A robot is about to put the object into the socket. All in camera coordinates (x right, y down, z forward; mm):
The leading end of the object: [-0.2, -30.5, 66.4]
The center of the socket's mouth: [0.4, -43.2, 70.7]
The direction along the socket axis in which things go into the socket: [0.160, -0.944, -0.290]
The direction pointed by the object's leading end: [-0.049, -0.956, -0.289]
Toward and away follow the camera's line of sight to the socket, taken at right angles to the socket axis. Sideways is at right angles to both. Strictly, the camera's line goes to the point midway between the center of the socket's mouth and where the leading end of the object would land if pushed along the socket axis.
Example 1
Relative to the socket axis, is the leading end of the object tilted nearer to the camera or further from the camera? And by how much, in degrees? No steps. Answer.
1° further

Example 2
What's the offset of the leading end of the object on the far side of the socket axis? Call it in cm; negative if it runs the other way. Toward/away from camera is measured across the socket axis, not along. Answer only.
-0.78

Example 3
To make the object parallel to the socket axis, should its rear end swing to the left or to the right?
Left

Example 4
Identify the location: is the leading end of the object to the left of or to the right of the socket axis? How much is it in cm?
0.09 cm right
